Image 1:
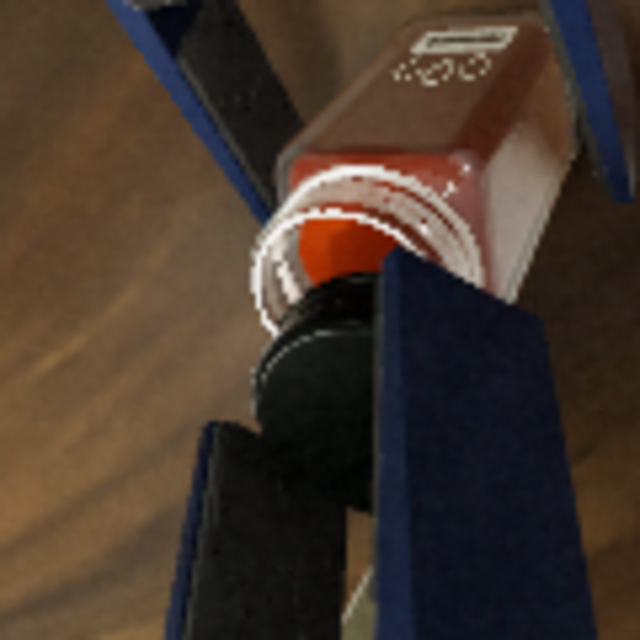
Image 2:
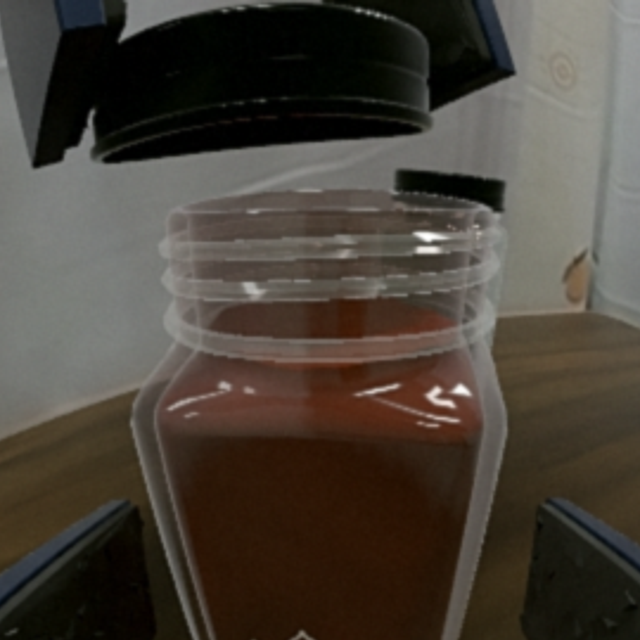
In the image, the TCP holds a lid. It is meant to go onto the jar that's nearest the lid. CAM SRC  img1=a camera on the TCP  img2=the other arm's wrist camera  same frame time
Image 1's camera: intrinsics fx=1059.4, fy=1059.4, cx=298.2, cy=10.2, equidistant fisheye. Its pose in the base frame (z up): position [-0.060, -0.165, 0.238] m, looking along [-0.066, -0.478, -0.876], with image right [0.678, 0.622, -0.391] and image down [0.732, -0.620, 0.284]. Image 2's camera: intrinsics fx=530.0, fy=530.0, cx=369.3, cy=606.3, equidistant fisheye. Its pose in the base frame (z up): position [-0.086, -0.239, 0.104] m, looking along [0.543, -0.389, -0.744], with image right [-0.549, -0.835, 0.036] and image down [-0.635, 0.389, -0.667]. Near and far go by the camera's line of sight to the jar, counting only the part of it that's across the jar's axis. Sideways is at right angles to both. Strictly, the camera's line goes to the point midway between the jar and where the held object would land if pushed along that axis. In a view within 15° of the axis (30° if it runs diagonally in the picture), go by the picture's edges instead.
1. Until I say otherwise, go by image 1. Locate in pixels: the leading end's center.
(396, 378)
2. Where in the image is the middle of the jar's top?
(349, 303)
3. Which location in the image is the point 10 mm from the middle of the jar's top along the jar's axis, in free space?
(326, 335)
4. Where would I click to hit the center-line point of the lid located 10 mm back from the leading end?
(378, 417)
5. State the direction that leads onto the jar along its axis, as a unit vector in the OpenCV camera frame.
[0.39, -0.28, 0.88]
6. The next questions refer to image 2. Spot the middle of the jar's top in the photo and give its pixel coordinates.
(330, 196)
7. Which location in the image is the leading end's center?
(261, 136)
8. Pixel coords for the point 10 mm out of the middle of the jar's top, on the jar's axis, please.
(332, 112)
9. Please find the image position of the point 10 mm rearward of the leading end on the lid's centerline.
(258, 66)
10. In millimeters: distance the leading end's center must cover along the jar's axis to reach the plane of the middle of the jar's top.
8.0 mm
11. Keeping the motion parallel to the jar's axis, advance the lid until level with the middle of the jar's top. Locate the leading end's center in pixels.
(262, 193)
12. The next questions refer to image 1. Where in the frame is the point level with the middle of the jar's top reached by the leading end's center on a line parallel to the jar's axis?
(412, 351)
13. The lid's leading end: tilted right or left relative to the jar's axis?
left
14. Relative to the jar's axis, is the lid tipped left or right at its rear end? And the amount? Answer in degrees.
right, 3°
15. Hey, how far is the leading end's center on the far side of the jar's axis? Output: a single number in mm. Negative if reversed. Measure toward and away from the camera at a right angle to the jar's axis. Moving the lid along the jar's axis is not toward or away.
1.8
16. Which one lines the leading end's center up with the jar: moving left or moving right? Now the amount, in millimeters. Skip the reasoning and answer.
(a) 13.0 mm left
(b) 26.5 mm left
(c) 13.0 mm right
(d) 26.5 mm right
a
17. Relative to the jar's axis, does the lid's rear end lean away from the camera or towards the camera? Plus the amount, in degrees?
0°
